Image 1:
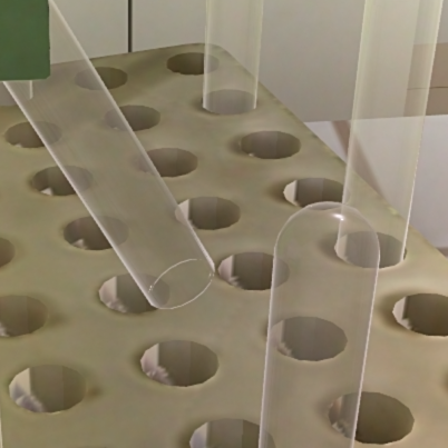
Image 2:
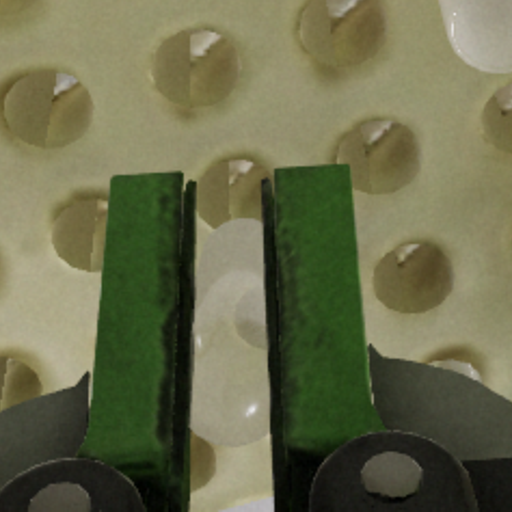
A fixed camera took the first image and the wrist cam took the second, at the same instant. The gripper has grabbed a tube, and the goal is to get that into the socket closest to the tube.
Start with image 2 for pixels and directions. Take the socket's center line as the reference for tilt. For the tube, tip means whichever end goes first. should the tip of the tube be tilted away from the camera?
no
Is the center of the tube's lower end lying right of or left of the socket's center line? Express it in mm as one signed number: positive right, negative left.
0.5
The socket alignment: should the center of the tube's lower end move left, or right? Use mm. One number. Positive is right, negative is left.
-0.5
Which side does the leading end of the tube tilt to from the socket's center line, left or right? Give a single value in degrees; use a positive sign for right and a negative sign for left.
1
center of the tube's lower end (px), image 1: [181, 283]
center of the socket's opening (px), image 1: [179, 362]
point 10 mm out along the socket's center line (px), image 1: [181, 310]
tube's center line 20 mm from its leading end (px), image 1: [119, 186]
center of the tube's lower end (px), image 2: [243, 261]
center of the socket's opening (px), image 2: [237, 197]
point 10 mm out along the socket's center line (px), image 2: [238, 240]
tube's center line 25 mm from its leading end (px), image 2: [240, 295]
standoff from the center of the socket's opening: 14.6 mm
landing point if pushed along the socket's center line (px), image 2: [240, 197]
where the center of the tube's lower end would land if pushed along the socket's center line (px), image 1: [179, 360]
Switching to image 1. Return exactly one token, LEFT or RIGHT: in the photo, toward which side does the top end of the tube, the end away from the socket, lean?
LEFT
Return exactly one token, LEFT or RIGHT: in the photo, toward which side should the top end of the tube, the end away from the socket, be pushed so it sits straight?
RIGHT
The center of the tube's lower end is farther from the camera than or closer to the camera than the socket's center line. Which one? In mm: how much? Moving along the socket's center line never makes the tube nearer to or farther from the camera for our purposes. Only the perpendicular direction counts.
0.5 mm farther
